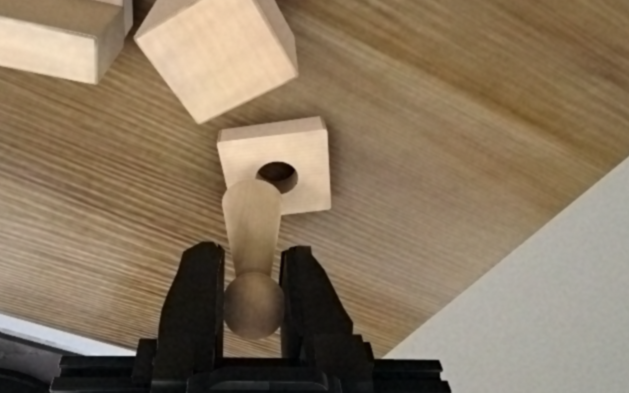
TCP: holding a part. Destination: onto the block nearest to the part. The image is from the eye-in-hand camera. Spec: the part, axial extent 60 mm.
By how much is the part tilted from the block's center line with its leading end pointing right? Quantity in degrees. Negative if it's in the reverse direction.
-1
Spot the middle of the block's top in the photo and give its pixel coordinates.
[277, 177]
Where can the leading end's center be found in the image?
[252, 202]
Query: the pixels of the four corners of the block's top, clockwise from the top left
[215, 142], [327, 128], [332, 210], [234, 220]
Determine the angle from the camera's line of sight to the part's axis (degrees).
40°
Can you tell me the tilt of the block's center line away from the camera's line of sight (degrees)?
38°
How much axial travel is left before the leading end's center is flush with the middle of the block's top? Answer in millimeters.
16 mm
